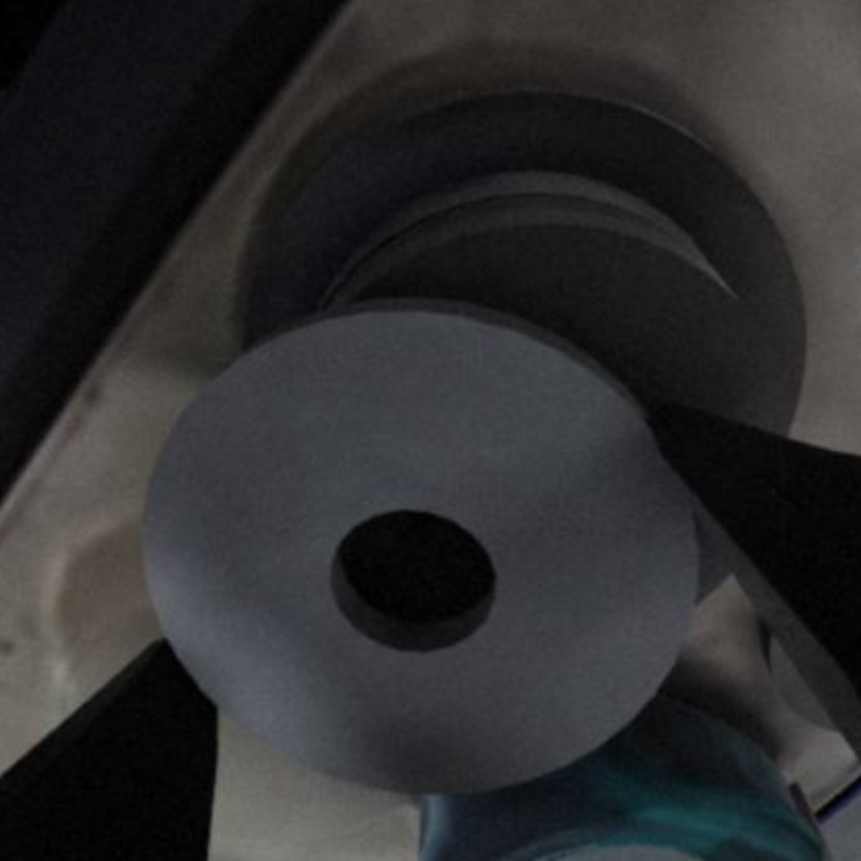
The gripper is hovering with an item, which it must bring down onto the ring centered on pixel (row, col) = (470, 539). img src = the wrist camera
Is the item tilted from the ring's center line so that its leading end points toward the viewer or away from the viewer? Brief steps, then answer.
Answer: Leading end at [418, 557]
10 mm back along its center line: [410, 592]
If it were straight, that would be at [417, 601]
The difference has a component of 8.5 px toward the viewer
At about 6.02 px/mm, that's 8.5 / 6.02 = 1.4 mm
Its rear end leans asin(1.4 / 10) = 8° that way, so its leading end points away from the viewer
Final answer: away
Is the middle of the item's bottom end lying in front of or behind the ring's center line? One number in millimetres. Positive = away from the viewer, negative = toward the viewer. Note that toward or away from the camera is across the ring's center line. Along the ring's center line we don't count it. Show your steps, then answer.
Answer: Leading end at [418, 557], ring at [539, 470]
Gap along the axis ≈ 10.3 mm
Pushed straight on, it lands at [420, 517]
Its miss has a component of 39.8 px away from the viewer
Scale that way ≈ 5.79 px/mm
Offset = 39.8 / 5.79 = 6.9 mm
Final answer: +6.9
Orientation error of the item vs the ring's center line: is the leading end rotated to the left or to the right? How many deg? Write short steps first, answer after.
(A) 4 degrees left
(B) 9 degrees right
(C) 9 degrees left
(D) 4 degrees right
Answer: Leading end at [418, 557]
10 mm back along its center line: [410, 592]
If it were straight, that would be at [417, 601]
The difference has a component of 5.6 px to the left
At about 7.81 px/mm, that's 5.6 / 7.81 = 0.7 mm
Its rear end leans asin(0.7 / 10) = 4° that way, so its leading end points to the right
Final answer: D
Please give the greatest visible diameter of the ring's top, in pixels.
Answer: 510 px
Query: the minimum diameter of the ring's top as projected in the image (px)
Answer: 435 px
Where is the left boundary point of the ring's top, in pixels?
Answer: [279, 481]
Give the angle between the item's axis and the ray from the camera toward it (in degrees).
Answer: 28 degrees
